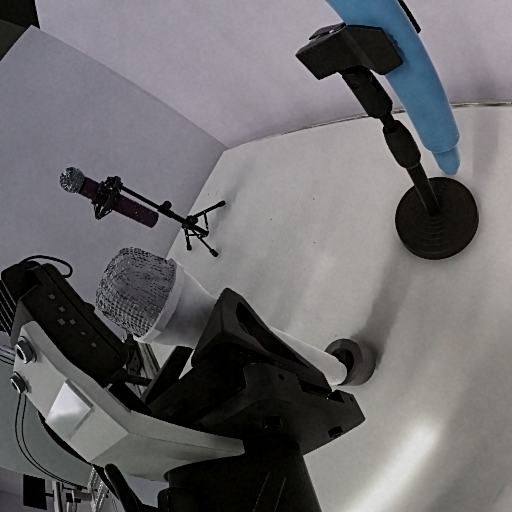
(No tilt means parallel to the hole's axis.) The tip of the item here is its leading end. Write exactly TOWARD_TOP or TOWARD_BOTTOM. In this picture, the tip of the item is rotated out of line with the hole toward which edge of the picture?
TOWARD_BOTTOM
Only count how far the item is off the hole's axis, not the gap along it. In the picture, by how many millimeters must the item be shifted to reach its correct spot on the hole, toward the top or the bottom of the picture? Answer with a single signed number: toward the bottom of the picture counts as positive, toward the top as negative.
-13.1 mm
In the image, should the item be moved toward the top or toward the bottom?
Top
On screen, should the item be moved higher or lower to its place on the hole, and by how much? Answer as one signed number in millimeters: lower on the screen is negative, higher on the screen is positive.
+13.1 mm
